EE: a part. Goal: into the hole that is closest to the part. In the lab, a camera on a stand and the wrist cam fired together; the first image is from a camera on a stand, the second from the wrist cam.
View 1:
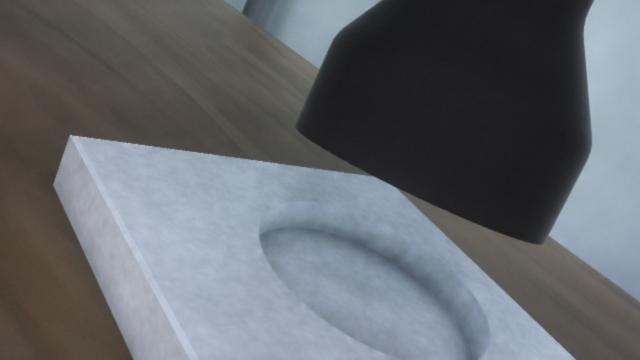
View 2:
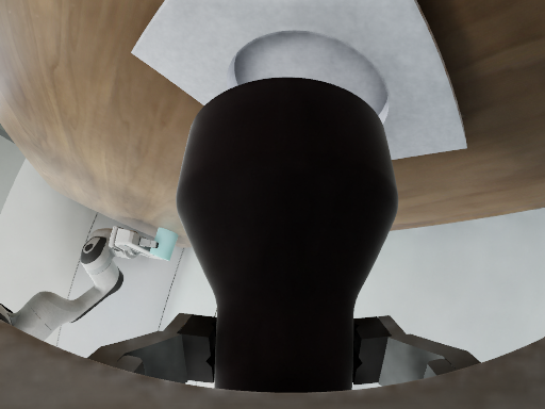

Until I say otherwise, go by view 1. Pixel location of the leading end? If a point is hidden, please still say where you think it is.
(416, 182)
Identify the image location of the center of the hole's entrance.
(376, 274)
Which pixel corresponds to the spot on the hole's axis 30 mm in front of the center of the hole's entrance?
(421, 195)
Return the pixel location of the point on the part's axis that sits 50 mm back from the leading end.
(492, 24)
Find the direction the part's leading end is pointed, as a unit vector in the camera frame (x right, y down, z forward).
[-0.41, 0.90, 0.14]
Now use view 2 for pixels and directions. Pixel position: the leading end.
(287, 152)
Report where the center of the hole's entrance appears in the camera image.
(305, 101)
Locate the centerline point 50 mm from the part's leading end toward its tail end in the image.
(286, 278)
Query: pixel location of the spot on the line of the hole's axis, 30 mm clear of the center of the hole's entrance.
(291, 150)
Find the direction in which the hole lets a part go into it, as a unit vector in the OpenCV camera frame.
[0.26, -0.90, 0.35]
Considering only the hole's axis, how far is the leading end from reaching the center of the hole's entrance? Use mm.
33.4 mm
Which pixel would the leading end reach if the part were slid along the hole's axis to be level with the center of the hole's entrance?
(303, 96)
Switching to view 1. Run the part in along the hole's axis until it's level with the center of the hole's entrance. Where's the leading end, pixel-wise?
(366, 270)
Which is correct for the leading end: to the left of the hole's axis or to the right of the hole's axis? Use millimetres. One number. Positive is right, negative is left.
-3.3
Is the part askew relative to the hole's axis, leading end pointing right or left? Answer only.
right
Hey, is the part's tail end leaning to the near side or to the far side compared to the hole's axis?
far side
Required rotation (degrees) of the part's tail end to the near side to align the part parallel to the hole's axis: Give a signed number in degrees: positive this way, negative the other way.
13
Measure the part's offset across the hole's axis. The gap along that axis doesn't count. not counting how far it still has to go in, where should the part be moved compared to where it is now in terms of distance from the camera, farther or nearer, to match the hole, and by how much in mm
farther, 1.6 mm
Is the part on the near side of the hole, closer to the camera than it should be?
Yes
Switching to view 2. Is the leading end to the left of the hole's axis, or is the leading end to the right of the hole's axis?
left
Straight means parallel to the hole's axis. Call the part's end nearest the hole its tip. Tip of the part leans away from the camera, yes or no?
Yes
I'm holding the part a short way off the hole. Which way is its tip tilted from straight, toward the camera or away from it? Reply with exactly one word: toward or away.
away
